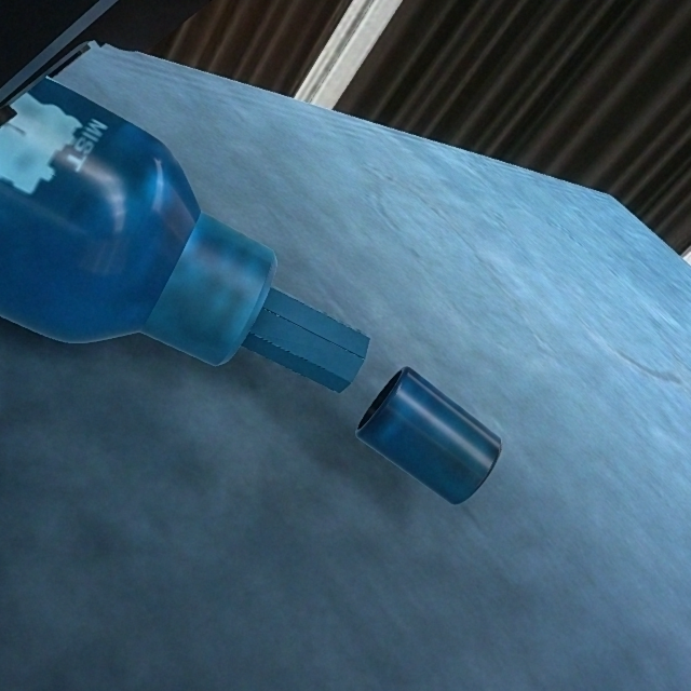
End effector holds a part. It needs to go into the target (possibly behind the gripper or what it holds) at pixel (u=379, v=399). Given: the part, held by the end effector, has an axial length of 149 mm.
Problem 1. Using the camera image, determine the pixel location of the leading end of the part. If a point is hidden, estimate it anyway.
[352, 362]

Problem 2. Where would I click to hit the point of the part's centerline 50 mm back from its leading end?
[119, 246]

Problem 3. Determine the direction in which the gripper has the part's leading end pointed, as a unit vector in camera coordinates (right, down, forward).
[0.86, 0.43, 0.28]

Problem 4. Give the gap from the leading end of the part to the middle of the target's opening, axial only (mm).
9.1 mm

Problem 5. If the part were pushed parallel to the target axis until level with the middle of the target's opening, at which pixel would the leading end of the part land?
[388, 389]

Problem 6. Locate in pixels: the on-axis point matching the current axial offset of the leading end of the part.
[344, 373]

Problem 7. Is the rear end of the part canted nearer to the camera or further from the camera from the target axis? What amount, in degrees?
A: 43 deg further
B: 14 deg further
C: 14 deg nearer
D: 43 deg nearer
C

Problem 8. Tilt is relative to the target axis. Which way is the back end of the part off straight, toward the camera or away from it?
Toward the camera, by 14°.

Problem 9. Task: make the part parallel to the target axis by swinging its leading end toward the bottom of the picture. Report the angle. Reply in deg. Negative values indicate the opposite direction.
10

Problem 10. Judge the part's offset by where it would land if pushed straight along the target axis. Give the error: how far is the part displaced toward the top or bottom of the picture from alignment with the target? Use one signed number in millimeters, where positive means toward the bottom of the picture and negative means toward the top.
-2.7 mm
